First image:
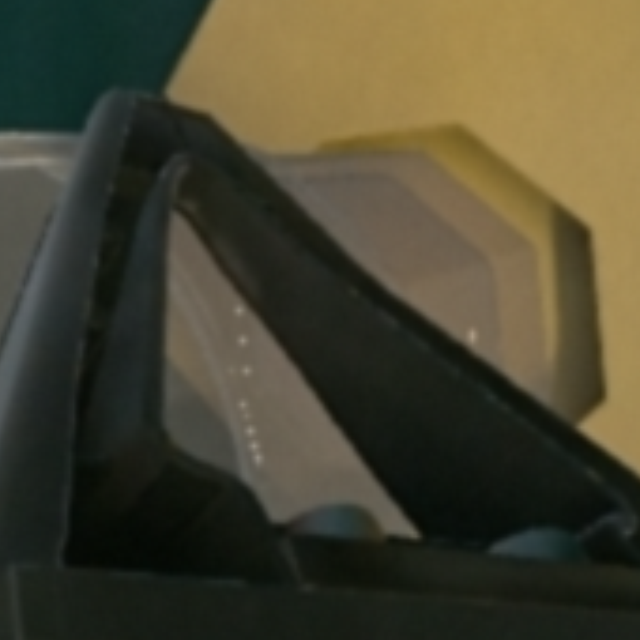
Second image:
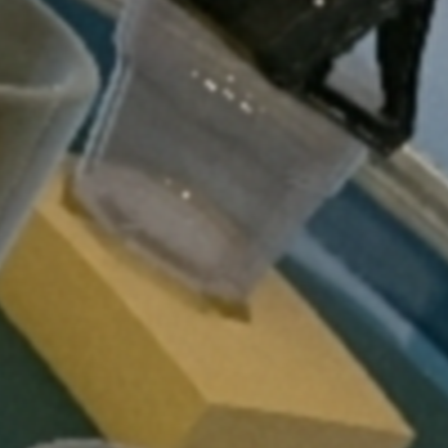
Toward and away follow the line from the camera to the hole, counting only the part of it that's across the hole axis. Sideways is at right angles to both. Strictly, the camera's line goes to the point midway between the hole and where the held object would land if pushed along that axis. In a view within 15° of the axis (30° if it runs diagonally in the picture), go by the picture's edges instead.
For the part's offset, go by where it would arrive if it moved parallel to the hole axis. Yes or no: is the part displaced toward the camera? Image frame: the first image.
No

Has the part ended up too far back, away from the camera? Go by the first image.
Yes

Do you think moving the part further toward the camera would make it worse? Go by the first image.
No
